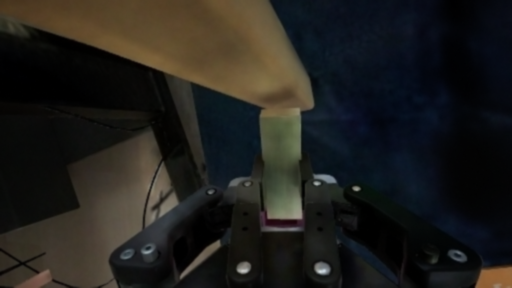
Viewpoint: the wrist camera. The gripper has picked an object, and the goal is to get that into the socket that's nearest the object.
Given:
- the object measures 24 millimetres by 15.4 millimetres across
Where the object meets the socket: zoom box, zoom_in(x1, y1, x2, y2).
zoom_in(190, 90, 360, 260)
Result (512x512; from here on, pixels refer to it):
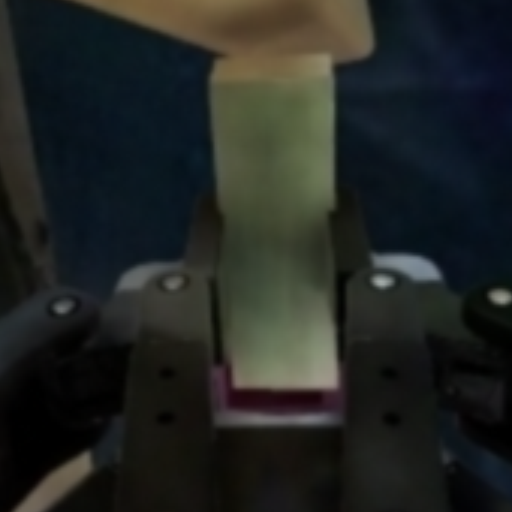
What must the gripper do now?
Roll the object 5° anticlockwise, as seen from its tail end. Move the object 2.8 mm to the left and 2.8 mm away from the viewer. Then guide it straight in.
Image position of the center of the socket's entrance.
(275, 384)
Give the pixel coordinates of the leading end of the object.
(285, 368)
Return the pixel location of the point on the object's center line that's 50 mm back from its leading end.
(276, 180)
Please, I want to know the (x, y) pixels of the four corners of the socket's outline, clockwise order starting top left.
(224, 365), (321, 360), (329, 403), (225, 409)
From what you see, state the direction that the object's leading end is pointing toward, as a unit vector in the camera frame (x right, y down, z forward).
[0.08, 0.91, 0.41]
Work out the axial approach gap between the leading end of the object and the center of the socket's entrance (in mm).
6.9 mm
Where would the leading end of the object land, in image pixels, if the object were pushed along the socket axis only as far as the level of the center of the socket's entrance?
(287, 391)
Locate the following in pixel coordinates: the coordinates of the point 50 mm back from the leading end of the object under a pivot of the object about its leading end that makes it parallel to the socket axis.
(276, 181)
